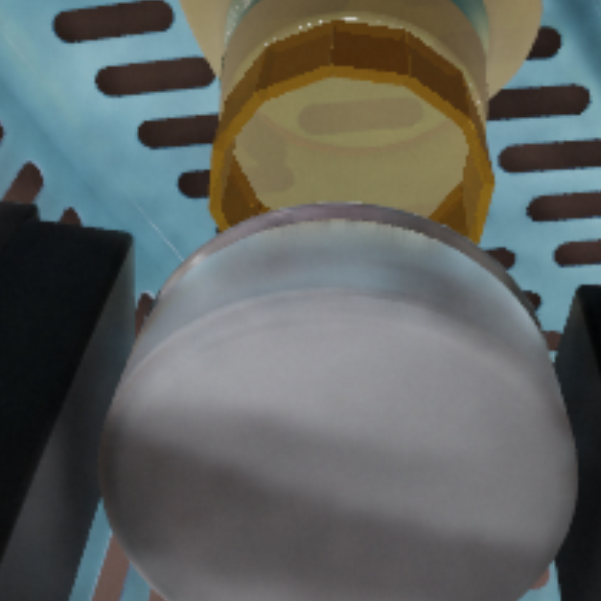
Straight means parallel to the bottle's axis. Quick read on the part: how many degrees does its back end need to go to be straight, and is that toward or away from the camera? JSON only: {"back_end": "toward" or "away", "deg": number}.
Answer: {"back_end": "away", "deg": 12.1}
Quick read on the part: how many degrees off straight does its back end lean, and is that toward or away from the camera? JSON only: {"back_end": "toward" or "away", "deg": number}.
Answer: {"back_end": "toward", "deg": 12.1}
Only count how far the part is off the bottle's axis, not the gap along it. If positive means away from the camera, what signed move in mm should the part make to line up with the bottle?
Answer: -4 mm
